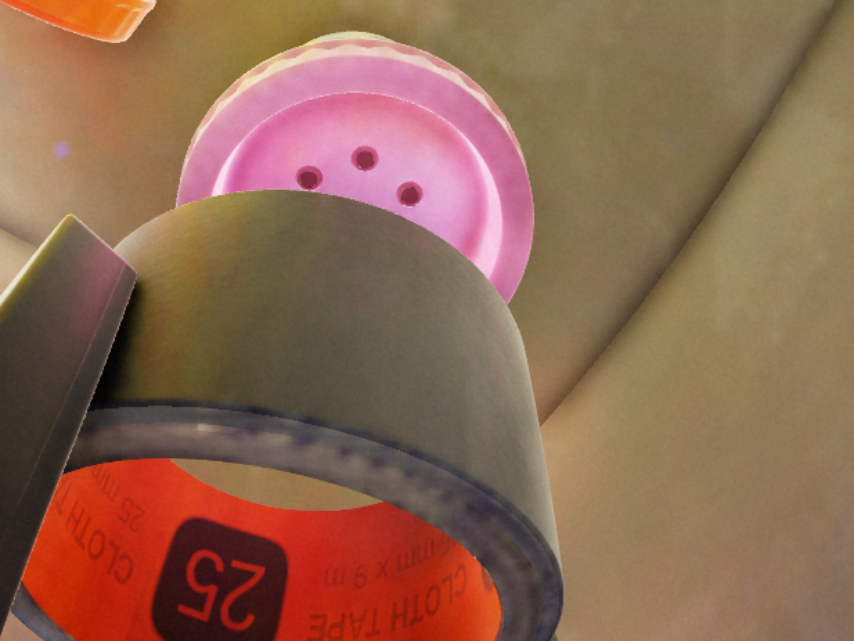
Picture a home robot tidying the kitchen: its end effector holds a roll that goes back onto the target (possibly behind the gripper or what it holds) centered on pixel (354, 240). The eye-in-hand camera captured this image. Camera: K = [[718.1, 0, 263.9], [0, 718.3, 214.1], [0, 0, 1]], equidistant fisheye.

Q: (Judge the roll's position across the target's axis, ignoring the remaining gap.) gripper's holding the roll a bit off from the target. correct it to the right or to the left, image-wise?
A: to the right
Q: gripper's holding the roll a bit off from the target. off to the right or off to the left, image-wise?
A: to the left
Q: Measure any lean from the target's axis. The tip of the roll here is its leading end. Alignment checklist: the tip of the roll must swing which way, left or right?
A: left
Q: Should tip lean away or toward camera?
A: away
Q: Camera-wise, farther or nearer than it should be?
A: Farther
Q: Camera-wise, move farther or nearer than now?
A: Nearer
